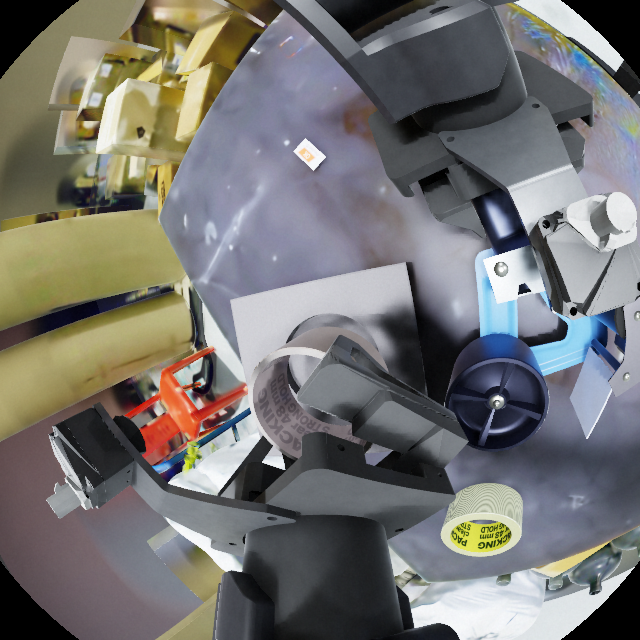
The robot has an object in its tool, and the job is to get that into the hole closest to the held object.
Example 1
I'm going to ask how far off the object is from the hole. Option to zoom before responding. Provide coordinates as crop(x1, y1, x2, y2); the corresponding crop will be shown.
crop(250, 250, 470, 470)
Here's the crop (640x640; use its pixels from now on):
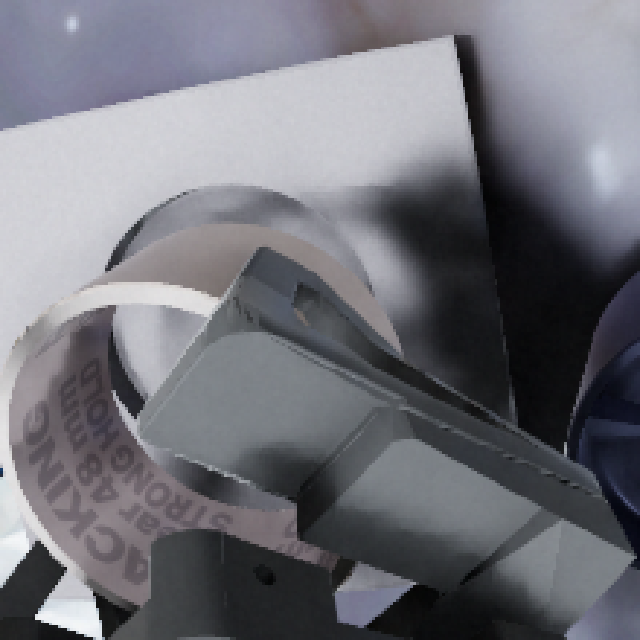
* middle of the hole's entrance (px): x=232, y=331
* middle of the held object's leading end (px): x=242, y=384
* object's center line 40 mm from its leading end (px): x=181, y=461
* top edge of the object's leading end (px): x=234, y=222
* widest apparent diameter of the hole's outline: 289 px
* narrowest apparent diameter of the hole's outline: 275 px
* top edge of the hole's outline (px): x=232, y=184
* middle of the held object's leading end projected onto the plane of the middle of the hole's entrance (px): x=263, y=354

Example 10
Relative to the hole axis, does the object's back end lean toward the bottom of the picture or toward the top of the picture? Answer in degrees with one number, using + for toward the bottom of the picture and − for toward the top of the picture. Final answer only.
8.8

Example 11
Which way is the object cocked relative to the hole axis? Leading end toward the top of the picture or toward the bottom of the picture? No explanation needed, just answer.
up

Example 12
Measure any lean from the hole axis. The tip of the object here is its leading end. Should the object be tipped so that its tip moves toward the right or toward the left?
Its tip should move toward the left.

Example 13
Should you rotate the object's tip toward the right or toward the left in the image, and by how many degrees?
Toward the left, 7.4°

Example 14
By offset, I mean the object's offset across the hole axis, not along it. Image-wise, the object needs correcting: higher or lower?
Higher

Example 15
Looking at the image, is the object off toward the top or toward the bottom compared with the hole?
It's off toward the bottom of the image.
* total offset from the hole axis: 11 mm
